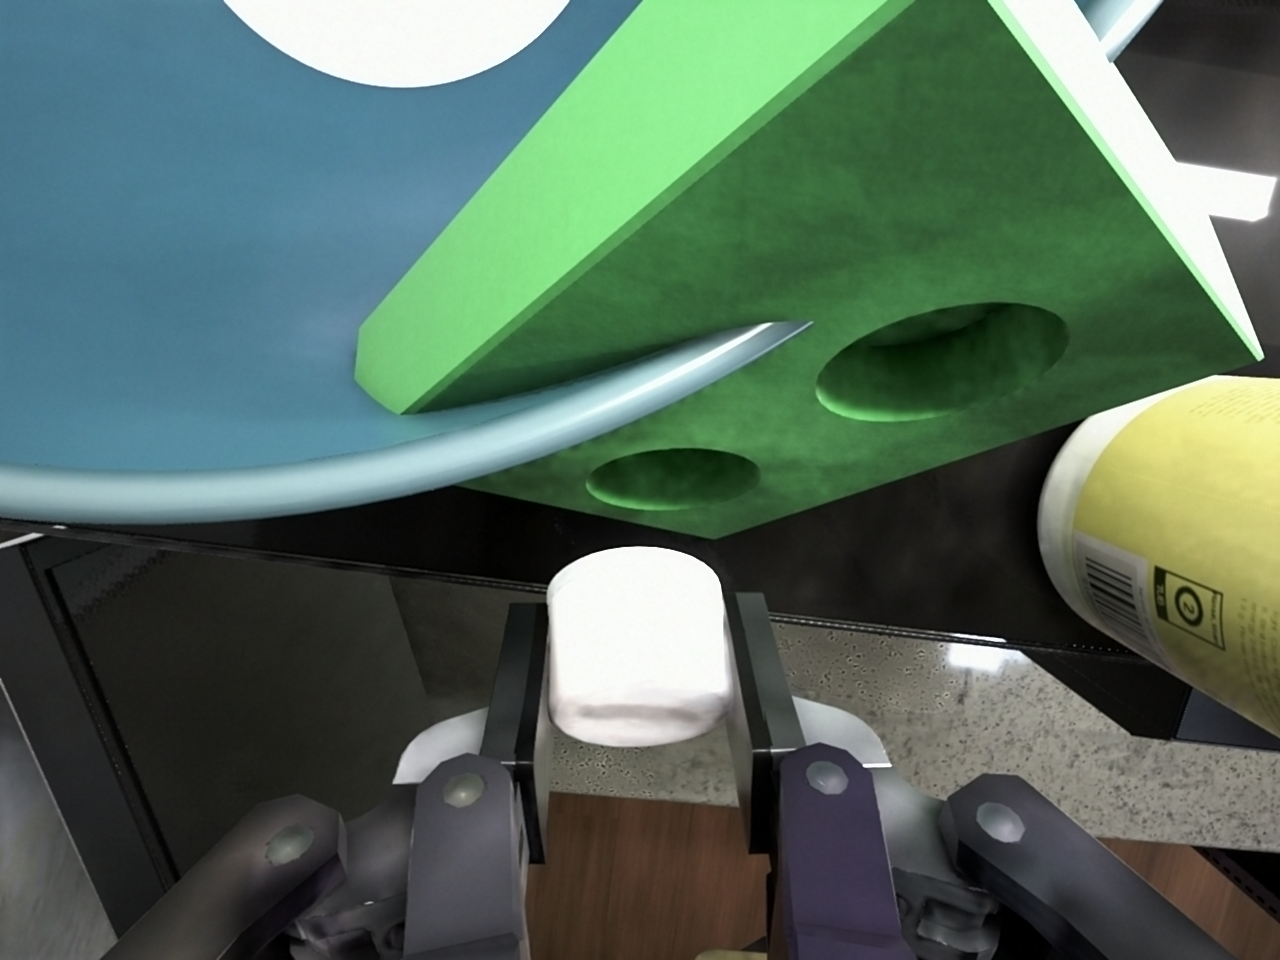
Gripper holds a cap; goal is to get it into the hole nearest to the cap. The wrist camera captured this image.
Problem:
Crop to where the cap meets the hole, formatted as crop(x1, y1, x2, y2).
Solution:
crop(370, 300, 880, 810)
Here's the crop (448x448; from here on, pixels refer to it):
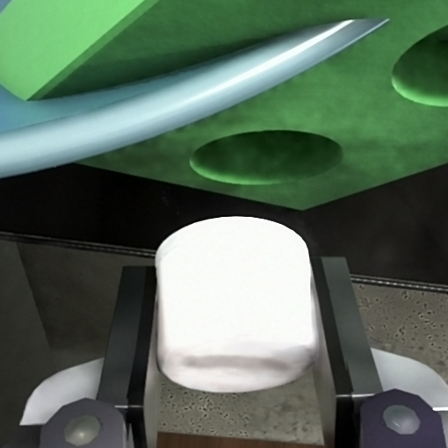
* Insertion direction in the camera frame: [-0.05, -0.94, 0.35]
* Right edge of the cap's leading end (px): (308, 253)

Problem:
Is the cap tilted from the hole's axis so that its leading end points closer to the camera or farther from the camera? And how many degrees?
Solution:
18 deg farther

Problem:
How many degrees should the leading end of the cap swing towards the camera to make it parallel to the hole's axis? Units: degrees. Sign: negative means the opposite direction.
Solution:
+18
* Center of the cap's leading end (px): (231, 258)
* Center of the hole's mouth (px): (266, 160)
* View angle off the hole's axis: 70 deg
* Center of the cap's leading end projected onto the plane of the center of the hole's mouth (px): (227, 166)

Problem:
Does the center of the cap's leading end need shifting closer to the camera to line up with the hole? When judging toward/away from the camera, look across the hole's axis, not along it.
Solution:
Yes

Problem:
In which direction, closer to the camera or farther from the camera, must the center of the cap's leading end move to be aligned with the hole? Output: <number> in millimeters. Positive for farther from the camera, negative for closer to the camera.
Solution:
-3
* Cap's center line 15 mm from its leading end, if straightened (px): (235, 333)
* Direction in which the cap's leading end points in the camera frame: [-0.05, -0.78, 0.62]

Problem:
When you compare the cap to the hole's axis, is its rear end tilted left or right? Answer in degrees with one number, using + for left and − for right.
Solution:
-1
